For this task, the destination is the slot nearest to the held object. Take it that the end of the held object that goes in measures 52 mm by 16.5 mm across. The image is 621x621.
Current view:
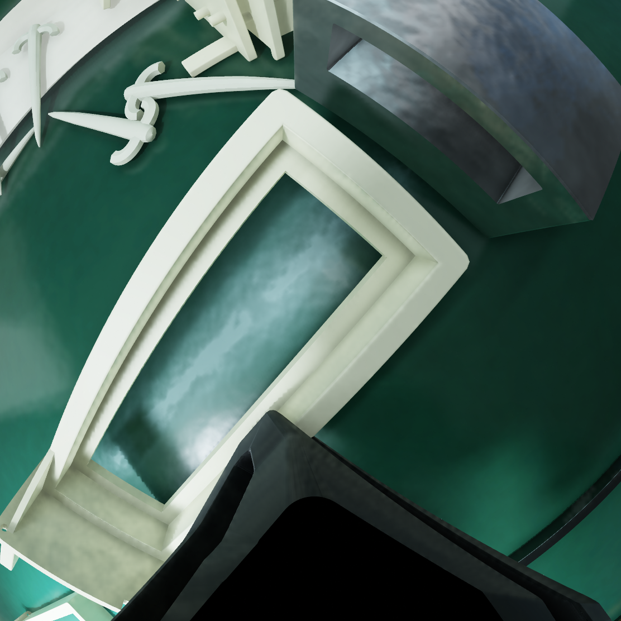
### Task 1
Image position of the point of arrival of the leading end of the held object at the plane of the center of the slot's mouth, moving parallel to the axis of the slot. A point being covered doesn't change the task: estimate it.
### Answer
(422, 119)
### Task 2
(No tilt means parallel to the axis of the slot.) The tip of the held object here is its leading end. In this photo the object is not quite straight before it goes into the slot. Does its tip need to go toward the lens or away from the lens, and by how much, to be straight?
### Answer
Away from the lens, 6°
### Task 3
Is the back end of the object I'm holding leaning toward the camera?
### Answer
No.
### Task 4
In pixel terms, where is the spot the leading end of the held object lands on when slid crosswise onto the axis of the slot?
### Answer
(381, 174)
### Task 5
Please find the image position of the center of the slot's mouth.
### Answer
(430, 115)
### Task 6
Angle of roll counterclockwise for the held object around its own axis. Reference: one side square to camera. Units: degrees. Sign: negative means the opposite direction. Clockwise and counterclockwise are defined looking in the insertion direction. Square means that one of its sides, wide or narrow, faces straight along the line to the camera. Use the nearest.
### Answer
-8
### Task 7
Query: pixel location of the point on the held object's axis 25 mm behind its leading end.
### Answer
(299, 264)
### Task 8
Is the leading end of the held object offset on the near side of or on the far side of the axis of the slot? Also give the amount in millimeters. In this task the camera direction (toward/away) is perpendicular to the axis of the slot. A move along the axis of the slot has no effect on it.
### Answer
3.2 mm to the far side
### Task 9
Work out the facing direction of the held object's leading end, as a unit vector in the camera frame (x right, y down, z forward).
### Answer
[0.64, -0.74, -0.22]
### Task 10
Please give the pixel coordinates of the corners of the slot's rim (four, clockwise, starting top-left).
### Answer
(332, 22), (543, 189), (497, 204), (326, 70)
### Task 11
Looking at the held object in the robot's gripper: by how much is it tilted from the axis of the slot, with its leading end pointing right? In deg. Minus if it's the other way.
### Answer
2
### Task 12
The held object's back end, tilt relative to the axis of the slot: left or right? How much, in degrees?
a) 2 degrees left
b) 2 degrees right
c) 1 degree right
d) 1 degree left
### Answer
a
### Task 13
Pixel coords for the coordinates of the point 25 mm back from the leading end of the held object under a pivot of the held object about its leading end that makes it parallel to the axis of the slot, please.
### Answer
(302, 268)
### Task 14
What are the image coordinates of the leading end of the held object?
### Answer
(375, 175)
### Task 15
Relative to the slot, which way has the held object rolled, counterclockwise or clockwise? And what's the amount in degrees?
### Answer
9 degrees clockwise
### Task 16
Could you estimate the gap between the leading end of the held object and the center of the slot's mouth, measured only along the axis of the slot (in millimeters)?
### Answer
19.2
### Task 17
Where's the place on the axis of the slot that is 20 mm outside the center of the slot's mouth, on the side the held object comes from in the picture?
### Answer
(379, 176)
